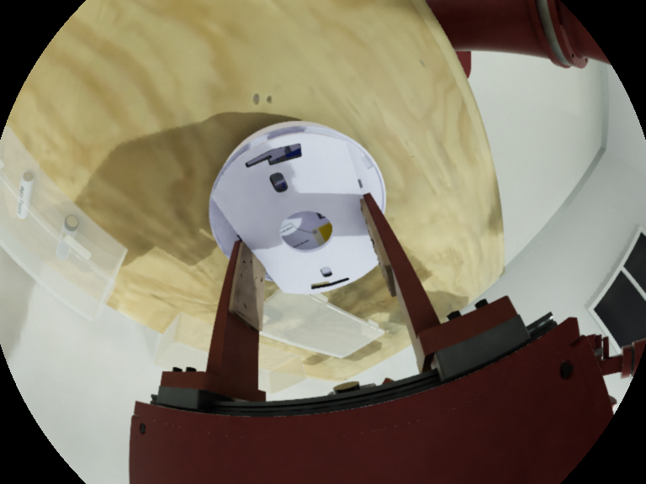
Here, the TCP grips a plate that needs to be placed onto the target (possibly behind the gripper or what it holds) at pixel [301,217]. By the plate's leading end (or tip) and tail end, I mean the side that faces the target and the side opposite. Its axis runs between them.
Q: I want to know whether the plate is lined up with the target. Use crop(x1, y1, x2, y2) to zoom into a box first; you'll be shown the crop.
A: crop(130, 100, 440, 410)
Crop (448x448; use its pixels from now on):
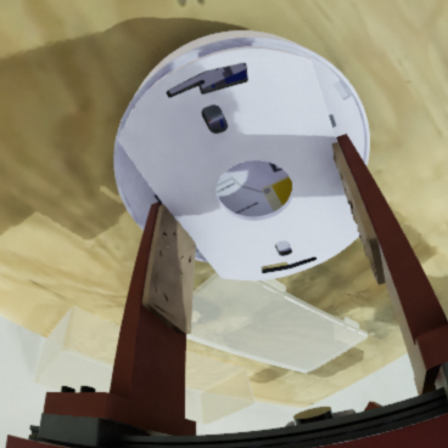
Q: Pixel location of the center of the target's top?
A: [247, 170]
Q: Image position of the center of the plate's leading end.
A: [253, 189]
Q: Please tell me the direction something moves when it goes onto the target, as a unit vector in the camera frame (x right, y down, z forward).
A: [-0.23, -0.60, 0.77]
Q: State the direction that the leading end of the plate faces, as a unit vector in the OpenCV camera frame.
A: [-0.08, -0.66, 0.75]
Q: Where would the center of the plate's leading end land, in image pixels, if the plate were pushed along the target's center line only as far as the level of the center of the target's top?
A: [247, 168]
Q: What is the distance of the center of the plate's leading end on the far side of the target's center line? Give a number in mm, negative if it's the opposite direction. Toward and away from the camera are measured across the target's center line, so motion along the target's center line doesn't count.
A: -0.8
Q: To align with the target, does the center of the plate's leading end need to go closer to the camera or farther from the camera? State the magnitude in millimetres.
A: farther, 0.8 mm
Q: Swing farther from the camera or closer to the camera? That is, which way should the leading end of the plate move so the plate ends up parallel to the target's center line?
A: farther
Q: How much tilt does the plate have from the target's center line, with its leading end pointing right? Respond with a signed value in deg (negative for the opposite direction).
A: 9
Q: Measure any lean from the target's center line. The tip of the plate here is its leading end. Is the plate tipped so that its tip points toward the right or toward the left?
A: Its tip points toward the right.
